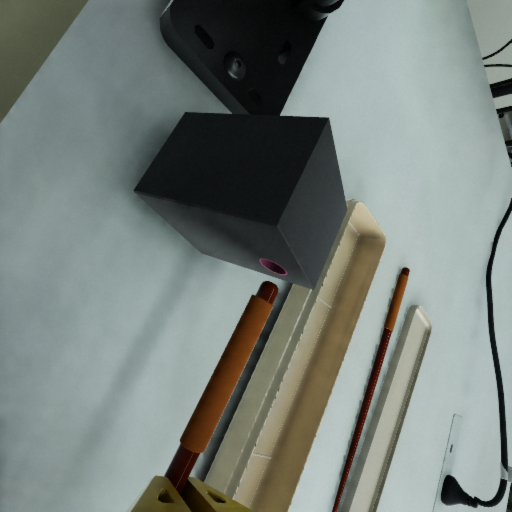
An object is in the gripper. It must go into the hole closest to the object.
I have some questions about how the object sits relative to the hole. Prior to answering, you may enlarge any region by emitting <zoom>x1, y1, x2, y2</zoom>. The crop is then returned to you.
<zoom>210, 250, 350, 390</zoom>
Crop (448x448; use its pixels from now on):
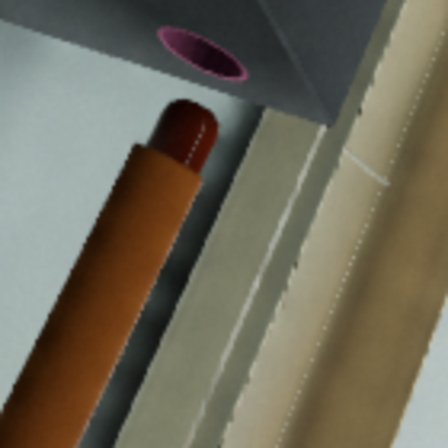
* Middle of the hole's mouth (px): (202, 54)
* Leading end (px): (198, 106)
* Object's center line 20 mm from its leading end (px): (121, 262)
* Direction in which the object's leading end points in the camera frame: [0.45, -0.85, 0.27]
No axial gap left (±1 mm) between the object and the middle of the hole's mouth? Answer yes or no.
No
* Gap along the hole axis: 6.7 mm
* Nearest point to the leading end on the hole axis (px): (179, 103)
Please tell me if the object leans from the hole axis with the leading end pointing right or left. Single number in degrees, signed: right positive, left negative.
2
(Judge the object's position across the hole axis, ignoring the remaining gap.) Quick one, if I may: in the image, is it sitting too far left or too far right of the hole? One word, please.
right
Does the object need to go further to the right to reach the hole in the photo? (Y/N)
N
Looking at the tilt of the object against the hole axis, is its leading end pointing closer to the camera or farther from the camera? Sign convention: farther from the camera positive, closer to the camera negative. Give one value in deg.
-1
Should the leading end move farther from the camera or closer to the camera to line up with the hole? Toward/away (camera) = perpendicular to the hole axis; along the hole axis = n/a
Farther
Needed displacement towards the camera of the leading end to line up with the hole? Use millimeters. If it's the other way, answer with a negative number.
-2.8
